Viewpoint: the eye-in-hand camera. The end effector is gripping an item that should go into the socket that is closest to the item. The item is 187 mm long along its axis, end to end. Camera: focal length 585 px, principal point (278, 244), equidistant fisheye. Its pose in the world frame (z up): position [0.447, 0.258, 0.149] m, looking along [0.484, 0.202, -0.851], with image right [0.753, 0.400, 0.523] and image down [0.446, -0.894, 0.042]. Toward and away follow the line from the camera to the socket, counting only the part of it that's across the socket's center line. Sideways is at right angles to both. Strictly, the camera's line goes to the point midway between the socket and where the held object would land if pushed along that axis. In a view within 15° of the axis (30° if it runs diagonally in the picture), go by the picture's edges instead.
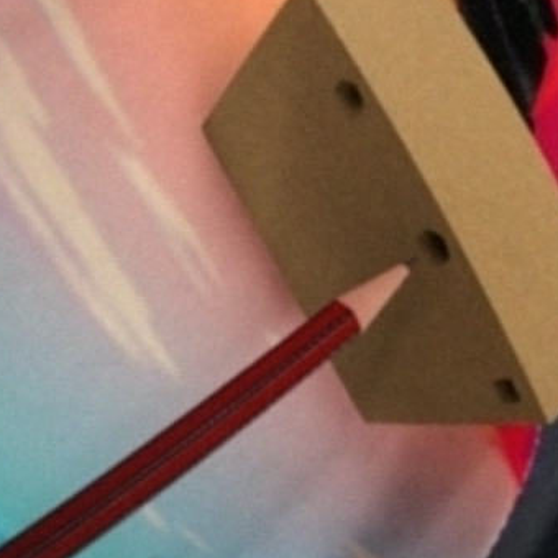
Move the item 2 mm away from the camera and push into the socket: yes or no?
No. Swing the item's back end 5 deg up in the image, pivoting on its leading end. Then make that move, and guide it straight in.
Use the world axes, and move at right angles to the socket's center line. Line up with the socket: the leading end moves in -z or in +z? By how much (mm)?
2 mm -z
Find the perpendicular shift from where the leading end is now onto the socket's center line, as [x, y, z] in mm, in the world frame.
[0.9, -0.7, -2.0]
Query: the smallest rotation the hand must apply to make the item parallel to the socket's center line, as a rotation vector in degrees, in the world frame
[1, -1, -5]
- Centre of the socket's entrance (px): (432, 248)
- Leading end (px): (418, 256)
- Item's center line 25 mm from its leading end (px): (318, 340)
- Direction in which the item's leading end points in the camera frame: [0.73, -0.50, 0.46]
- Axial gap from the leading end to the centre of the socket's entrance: 6 mm
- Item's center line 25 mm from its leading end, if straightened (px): (310, 328)
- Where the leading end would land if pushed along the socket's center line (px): (439, 243)
